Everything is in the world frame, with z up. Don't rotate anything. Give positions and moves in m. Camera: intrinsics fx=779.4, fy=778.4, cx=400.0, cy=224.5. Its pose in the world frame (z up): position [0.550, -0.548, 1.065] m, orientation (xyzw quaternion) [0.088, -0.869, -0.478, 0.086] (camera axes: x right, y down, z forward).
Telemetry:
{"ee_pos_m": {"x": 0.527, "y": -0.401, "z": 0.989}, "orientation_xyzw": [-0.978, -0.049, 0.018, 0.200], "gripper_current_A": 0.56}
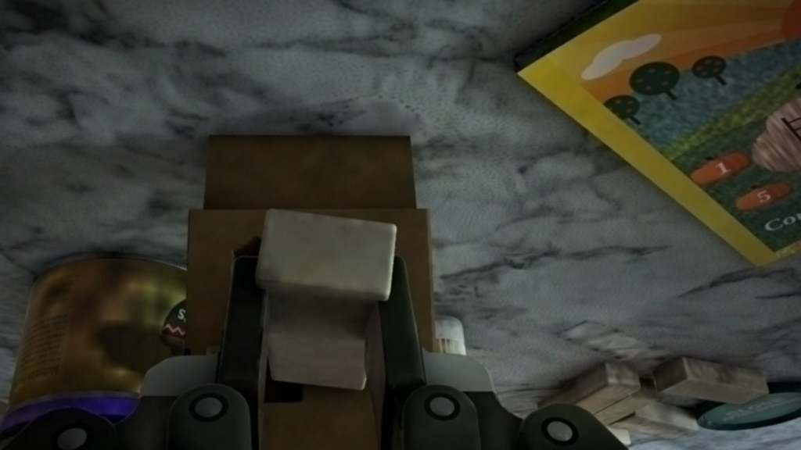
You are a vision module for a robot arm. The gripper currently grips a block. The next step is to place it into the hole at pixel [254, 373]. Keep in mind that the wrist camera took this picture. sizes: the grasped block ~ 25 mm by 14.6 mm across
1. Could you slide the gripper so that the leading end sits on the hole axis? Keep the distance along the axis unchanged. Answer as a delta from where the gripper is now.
{"x": 0.018, "y": 0.004, "z": 0.003}

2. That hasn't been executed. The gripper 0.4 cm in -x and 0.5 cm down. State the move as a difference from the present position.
{"x": -0.004, "y": 0.000, "z": -0.005}

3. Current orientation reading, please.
[-0.978, -0.049, 0.018, 0.200]
